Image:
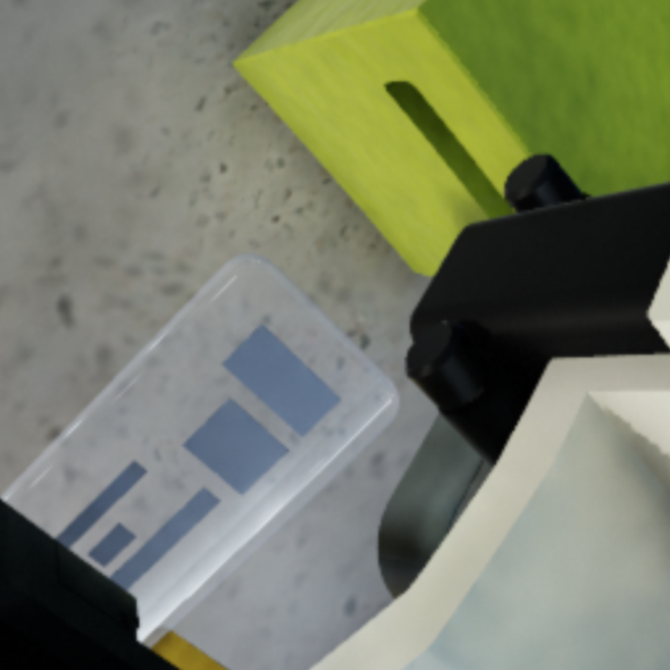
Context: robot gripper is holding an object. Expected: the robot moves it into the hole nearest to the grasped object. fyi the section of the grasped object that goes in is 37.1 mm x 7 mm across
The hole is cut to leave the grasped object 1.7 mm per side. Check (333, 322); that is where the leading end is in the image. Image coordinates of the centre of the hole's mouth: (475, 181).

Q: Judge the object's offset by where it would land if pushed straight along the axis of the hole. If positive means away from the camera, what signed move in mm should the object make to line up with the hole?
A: -6 mm

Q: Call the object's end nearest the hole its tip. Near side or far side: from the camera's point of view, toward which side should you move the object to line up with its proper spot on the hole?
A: Near side

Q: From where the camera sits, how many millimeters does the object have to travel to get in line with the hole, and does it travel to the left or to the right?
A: 1 mm, to the right

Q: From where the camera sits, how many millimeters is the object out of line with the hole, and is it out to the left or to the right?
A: 1 mm, to the left

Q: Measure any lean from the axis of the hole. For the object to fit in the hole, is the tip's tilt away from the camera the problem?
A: No

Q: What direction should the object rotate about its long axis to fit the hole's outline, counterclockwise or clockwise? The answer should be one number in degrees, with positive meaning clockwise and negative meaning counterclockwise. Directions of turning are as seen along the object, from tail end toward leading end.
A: -1

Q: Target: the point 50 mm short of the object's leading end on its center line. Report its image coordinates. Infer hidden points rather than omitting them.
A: (114, 539)

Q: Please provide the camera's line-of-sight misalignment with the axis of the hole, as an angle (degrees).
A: 70°

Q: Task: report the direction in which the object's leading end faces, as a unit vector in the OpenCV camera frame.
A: [0.68, -0.70, -0.23]

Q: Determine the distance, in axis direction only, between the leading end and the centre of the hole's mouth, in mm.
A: 31 mm

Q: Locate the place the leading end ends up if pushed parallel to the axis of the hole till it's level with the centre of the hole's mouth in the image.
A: (463, 187)
